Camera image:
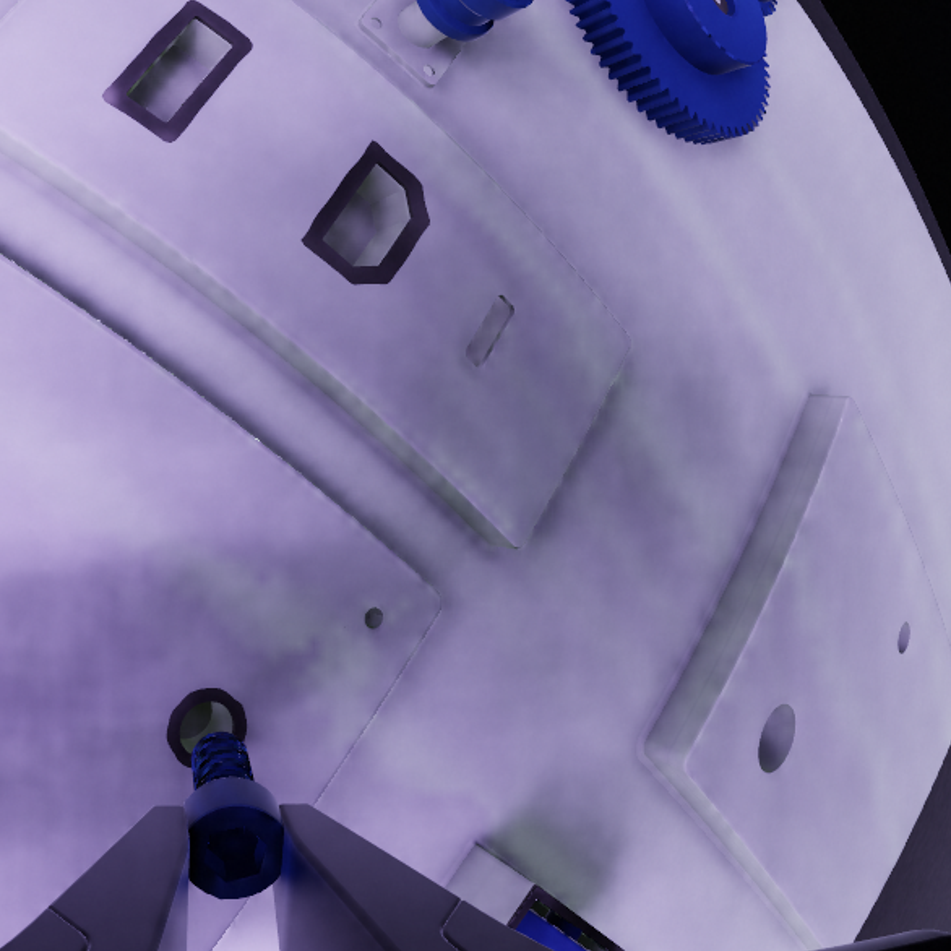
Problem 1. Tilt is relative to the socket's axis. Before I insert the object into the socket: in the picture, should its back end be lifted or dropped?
Lifted

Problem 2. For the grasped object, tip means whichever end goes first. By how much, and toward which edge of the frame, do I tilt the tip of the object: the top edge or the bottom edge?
5° toward the bottom edge

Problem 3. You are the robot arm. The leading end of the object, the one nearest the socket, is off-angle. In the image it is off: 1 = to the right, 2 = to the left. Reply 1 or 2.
1

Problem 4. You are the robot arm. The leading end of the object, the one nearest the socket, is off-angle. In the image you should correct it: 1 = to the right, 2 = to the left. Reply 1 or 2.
2

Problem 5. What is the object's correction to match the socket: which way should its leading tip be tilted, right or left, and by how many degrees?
Left, 17 degrees

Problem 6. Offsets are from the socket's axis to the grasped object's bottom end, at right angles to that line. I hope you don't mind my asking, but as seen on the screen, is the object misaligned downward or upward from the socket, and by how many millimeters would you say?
Downward, 3 mm
